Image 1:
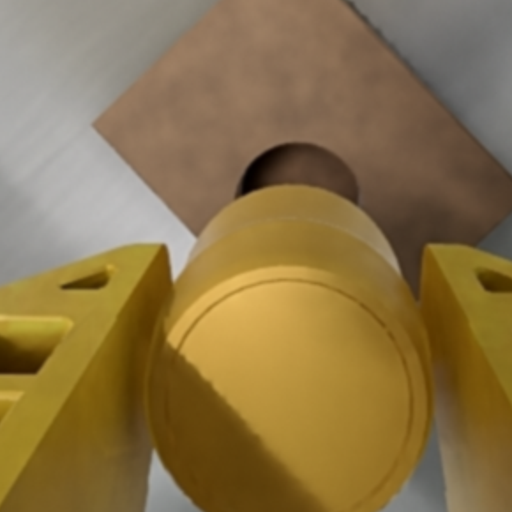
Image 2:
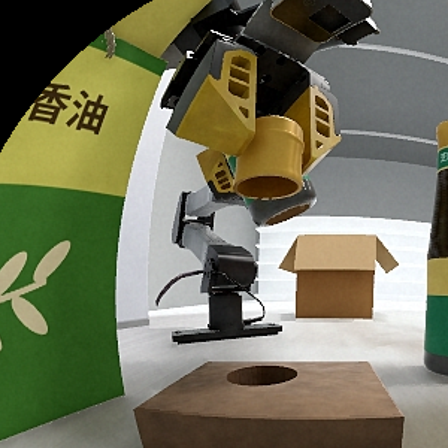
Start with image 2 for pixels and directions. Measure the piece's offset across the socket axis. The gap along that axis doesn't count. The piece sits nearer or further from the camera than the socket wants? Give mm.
Nearer, 5.8 mm.
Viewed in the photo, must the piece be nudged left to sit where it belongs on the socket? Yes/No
Yes
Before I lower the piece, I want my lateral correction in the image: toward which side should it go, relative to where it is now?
The left.
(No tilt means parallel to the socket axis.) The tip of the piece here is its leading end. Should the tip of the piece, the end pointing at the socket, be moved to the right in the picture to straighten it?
No
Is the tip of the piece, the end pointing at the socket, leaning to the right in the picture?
Yes
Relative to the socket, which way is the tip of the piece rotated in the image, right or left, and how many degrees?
Right, 2 degrees
